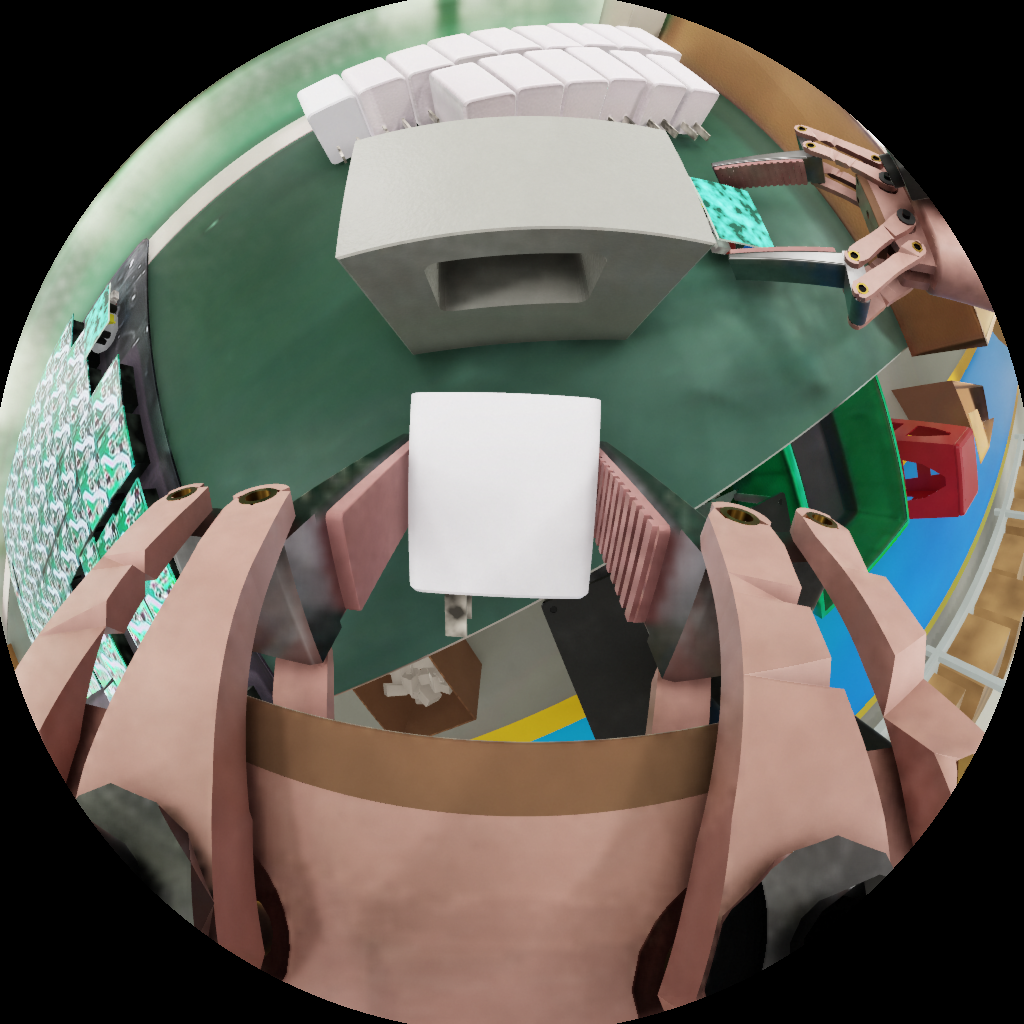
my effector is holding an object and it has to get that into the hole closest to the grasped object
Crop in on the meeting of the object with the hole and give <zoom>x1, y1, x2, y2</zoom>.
<zoom>120, 130, 710, 720</zoom>
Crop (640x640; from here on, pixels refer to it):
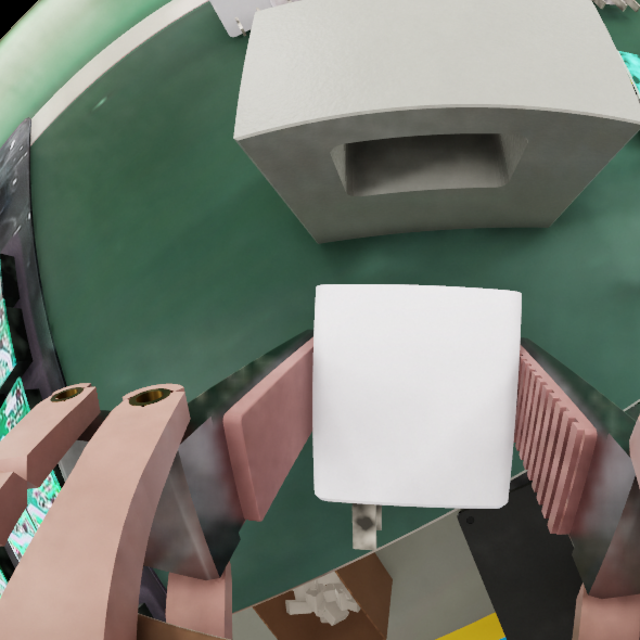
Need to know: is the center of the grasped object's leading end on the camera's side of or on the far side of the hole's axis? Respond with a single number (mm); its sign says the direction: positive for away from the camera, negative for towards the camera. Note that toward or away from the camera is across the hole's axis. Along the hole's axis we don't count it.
-0.7
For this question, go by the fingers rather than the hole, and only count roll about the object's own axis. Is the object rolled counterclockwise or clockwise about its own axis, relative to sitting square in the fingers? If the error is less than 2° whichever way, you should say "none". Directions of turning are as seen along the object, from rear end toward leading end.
none
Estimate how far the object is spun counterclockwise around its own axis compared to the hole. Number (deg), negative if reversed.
1.5
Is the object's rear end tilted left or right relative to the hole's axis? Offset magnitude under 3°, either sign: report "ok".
Left
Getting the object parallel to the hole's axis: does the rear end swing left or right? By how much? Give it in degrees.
Right, 7.6°
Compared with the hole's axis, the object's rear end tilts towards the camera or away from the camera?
Away
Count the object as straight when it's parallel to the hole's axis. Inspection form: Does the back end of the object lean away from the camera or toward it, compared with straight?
The back end leans 2.5° away from the camera.
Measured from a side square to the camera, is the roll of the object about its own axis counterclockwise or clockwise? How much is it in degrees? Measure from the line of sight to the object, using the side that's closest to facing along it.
Counterclockwise, 1.7°
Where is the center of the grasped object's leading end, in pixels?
(419, 295)
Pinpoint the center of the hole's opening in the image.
(429, 165)
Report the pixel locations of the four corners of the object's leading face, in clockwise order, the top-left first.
(311, 284), (525, 291), (501, 307), (340, 301)
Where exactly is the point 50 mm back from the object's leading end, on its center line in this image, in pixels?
(412, 484)
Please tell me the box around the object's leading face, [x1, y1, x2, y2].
[311, 284, 525, 307]
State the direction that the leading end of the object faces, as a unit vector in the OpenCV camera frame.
[0.04, -0.99, -0.15]
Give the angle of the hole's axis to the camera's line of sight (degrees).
59.6°
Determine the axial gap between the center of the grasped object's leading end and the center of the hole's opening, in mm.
38.3 mm
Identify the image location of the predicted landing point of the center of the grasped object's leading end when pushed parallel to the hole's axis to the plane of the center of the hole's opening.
(407, 166)
